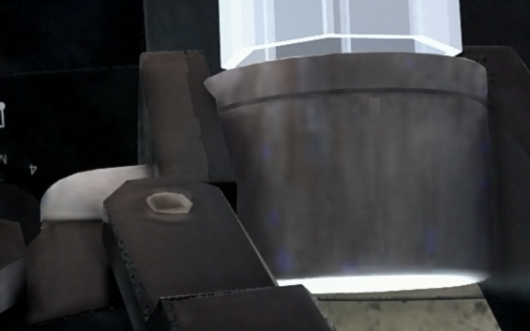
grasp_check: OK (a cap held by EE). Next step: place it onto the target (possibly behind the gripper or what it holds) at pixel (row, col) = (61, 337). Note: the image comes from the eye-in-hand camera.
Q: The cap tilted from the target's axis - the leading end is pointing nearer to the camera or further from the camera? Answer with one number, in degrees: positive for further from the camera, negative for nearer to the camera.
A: 0.4
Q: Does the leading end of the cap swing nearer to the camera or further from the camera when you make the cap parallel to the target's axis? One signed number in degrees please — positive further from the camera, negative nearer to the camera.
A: -0.4
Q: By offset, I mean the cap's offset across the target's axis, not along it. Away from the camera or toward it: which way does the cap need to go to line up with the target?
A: toward
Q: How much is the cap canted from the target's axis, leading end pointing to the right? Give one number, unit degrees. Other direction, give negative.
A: -0.5
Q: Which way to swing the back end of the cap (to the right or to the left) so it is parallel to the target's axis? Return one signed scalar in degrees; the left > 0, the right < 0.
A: 0.5
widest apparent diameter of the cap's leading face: 286 px
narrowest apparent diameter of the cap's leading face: 58 px
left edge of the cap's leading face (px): [199, 87]
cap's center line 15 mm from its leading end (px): [348, 209]
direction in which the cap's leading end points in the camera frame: [-0.03, -0.98, 0.20]
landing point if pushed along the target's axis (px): [339, 64]
